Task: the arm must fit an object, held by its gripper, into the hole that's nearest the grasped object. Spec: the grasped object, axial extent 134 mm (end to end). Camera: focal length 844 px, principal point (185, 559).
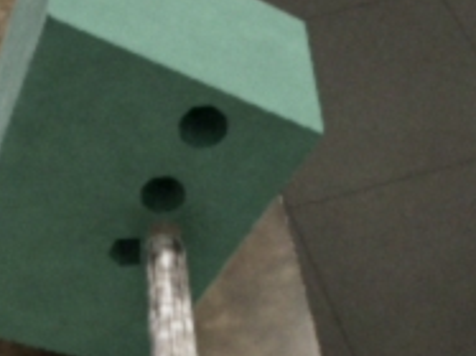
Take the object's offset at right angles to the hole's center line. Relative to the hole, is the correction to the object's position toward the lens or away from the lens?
Toward the lens
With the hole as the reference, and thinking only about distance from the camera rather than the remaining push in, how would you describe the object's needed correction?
Closer to the camera
